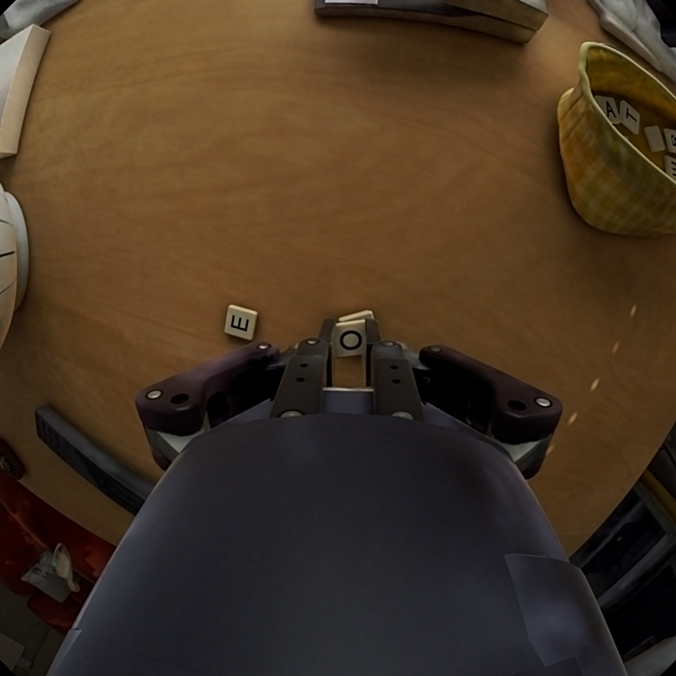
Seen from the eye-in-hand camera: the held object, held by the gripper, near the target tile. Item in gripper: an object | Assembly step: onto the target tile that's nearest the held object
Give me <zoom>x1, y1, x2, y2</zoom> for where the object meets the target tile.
<zoom>290, 270, 400, 380</zoom>
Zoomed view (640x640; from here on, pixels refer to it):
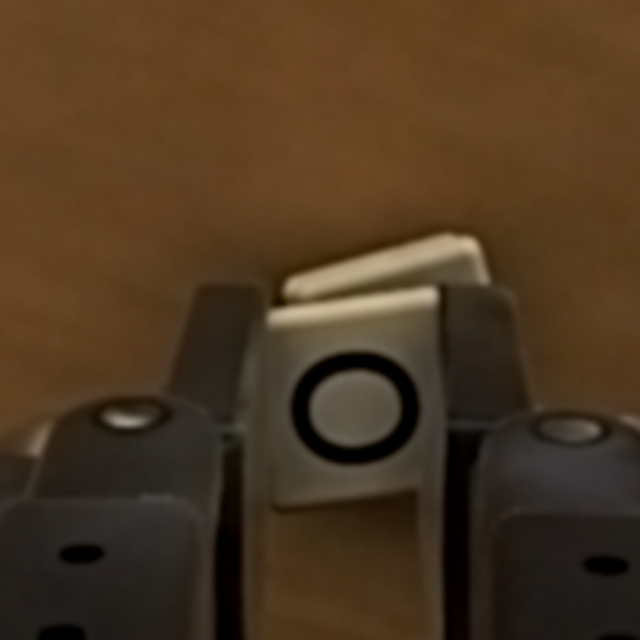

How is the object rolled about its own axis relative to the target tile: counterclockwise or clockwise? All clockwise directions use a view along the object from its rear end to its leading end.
clockwise

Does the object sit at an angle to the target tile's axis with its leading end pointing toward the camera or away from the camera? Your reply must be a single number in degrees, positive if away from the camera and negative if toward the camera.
4

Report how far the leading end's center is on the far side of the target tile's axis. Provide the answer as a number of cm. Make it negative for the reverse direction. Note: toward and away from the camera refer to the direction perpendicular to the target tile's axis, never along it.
0.0

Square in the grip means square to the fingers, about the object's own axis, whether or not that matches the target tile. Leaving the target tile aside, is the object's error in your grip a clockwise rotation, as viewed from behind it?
No

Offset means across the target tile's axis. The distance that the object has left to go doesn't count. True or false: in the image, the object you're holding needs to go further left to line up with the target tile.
False

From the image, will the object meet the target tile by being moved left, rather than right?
No
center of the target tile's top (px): (410, 354)
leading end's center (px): (355, 395)
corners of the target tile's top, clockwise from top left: (291, 292), (477, 240), (526, 416), (345, 464)
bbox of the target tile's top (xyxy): [291, 240, 526, 464]
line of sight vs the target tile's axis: 18 degrees
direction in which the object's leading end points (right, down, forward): [0.05, -0.27, 0.96]

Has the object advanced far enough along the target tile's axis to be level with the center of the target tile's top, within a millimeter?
no
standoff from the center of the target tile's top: 1.3 cm
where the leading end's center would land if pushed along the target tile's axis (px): (356, 352)
